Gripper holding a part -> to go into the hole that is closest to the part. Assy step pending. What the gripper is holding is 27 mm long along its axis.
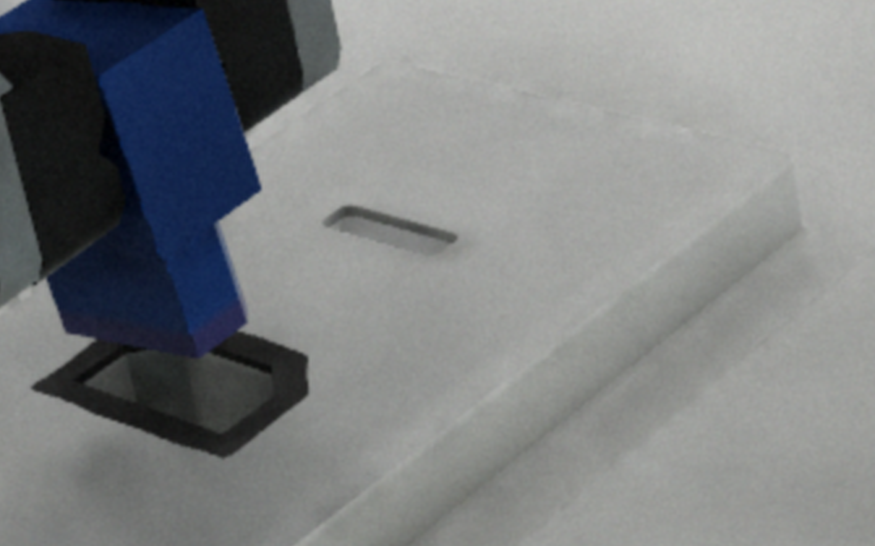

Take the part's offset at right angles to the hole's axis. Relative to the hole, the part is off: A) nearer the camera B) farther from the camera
A
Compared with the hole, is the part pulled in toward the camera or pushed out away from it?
Pulled in
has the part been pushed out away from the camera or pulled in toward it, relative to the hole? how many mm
pulled in toward the camera, 6 mm
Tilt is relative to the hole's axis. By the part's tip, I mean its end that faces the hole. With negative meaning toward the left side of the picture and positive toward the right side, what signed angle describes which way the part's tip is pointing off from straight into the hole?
+5°
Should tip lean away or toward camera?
away
